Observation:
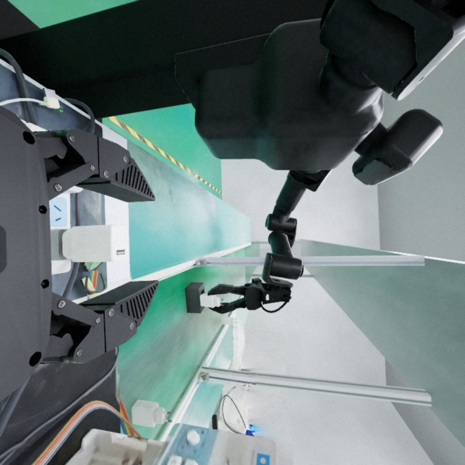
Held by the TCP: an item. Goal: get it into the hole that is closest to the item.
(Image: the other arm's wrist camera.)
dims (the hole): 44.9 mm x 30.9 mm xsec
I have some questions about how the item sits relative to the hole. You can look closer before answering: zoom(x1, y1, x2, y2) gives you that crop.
zoom(160, 240, 260, 340)
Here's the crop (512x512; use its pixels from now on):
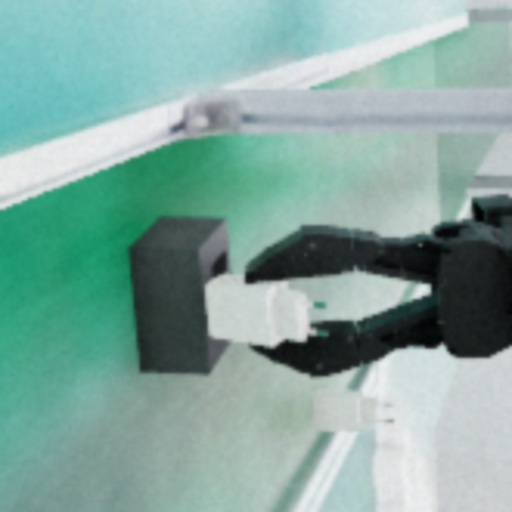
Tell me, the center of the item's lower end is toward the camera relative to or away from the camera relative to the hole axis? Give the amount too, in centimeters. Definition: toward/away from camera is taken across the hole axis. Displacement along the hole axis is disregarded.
Unclear from this view: somewhere between 3.70 cm toward and 1.00 cm toward. A closer look or another angle would help.
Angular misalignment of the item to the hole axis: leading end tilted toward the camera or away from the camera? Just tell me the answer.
away
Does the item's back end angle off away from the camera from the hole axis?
no
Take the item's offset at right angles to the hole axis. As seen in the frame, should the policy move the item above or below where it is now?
Above
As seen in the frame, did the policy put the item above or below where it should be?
Below
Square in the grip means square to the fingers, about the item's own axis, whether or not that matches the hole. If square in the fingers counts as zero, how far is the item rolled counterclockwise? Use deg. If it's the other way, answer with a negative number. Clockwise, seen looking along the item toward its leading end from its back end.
2
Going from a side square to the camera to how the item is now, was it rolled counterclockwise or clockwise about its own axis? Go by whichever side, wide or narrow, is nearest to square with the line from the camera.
counterclockwise
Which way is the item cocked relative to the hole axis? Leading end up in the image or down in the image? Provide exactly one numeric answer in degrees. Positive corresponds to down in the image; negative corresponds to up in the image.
-4
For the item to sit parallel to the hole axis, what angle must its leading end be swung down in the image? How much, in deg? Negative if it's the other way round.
4
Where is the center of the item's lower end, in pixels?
(217, 304)
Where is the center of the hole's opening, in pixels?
(221, 285)
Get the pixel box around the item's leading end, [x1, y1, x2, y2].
[203, 271, 230, 339]
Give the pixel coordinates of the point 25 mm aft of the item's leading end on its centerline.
(246, 309)
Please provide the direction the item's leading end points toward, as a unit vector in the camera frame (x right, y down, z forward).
[-0.88, 0.04, 0.48]
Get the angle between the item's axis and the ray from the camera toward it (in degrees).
54°
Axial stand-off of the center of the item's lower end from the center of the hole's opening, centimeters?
0.82 cm
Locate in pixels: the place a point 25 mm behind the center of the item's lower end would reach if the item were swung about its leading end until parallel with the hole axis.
(251, 306)
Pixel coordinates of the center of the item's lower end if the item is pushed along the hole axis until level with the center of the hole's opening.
(205, 304)
